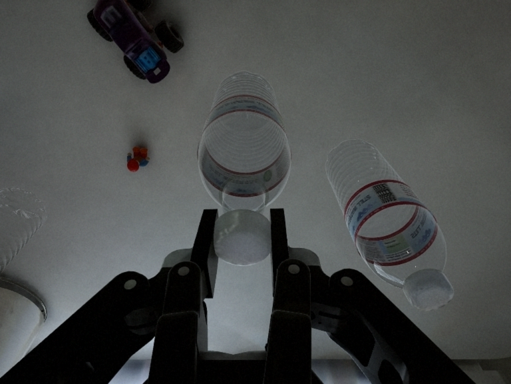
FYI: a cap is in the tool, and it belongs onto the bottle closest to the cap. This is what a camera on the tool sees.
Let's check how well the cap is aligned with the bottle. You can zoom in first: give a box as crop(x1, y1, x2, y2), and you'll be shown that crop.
crop(180, 160, 280, 260)
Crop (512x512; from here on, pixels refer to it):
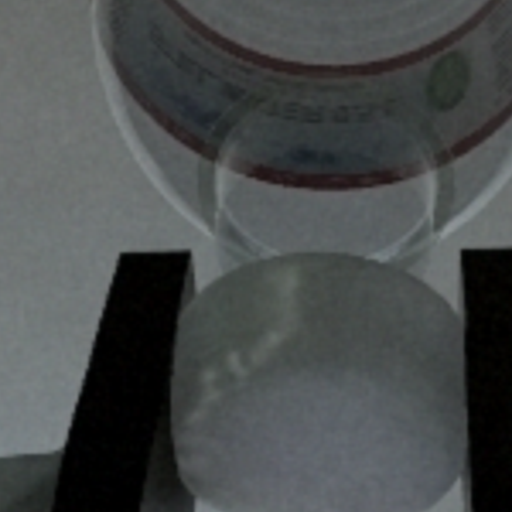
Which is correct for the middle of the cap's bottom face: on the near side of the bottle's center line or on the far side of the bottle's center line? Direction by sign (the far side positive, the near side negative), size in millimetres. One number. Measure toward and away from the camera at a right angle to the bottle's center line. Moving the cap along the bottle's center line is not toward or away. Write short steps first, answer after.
Leading end at [321, 358], bottle at [323, 242]
Gap along the axis ≈ 15.4 mm
Pushed straight on, it lands at [325, 263]
Its miss has a component of 20.6 px to the far side
Scale that way ≈ 7.98 px/mm
Offset = 20.6 / 7.98 = 2.6 mm
Final answer: 2.6
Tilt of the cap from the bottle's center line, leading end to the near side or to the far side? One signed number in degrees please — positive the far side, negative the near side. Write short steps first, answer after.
If it were straight, the cap would be seen about 39° from end-on
It's seen about 47° from end-on
Its back end leans 47 - 39 = 8° to the far side, so its leading end points to the near side
Final answer: -8
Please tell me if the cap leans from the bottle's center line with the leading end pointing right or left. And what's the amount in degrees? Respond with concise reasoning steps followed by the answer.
Leading end at [321, 358]
10 mm back along its center line: [317, 440]
If it were straight, that would be at [318, 429]
The difference has a component of 0.5 px left
At about 11.19 px/mm, that's 0.5 / 11.19 = 0.0 mm
Its back end leans asin(0.0 / 10) = 0° that way
Final answer: 0°
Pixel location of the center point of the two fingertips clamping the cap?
[325, 322]
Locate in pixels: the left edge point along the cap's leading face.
[170, 352]
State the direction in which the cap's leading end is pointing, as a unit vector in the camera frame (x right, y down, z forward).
[0.00, -0.64, 0.77]
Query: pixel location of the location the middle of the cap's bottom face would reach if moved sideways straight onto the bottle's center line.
[319, 336]
